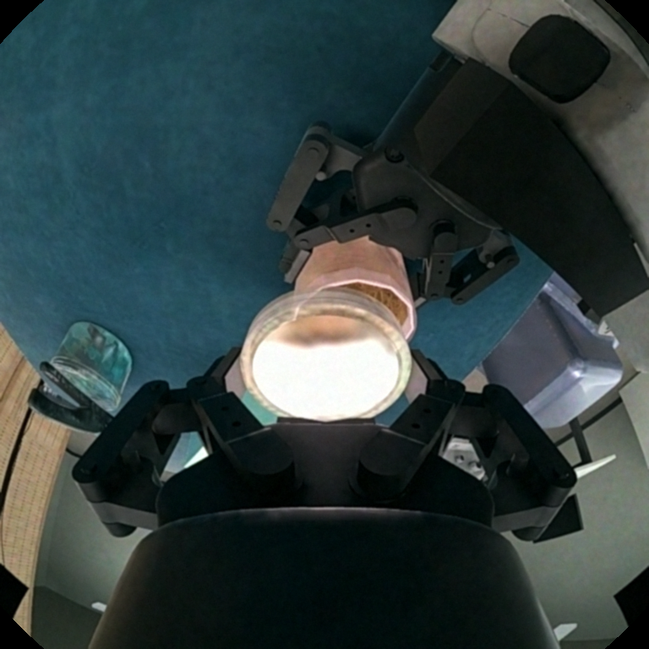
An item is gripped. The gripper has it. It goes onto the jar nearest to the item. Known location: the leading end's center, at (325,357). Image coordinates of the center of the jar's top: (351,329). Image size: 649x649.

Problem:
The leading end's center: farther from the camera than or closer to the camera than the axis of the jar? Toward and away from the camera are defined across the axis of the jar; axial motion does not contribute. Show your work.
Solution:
Leading end at (325,357), jar at (351,329)
Gap along the axis ≈ 29.2 mm
Pushed straight on, it lands at (325,317)
Its miss has a component of 13.0 px closer to the camera
Scale that way ≈ 1.15 px/mm
Offset = 13.0 / 1.15 = 11.3 mm
So: closer
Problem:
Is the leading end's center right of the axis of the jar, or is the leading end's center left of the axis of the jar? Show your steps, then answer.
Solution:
Leading end at (325,357), jar at (351,329)
Gap along the axis ≈ 29.2 mm
Pushed straight on, it lands at (325,317)
Its miss has a component of 25.2 px left
Scale that way ≈ 1.68 px/mm
Offset = 25.2 / 1.68 = 15.0 mm
So: left
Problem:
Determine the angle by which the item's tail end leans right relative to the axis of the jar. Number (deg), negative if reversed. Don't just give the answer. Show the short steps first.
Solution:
Leading end at (325,357)
10 mm back along its center line: (325,370)
If it were straight, that would be at (325,373)
The difference has a component of 0.2 px right
At about 2.02 px/mm, that's 0.2 / 2.02 = 0.1 mm
Its tail end leans asin(0.1 / 10) = 1° that way, so its leading end points left
So: 1
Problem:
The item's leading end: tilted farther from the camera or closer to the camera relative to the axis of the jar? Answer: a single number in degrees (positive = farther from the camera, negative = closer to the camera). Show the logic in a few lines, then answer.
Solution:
If it were straight, the item would be seen about 53° from end-on
It's seen about 42° from end-on
Its tail end leans 53 - 42 = 11° closer to the camera, so its leading end points farther from the camera
So: 11
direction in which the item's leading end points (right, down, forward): [0.01, -0.58, 0.81]
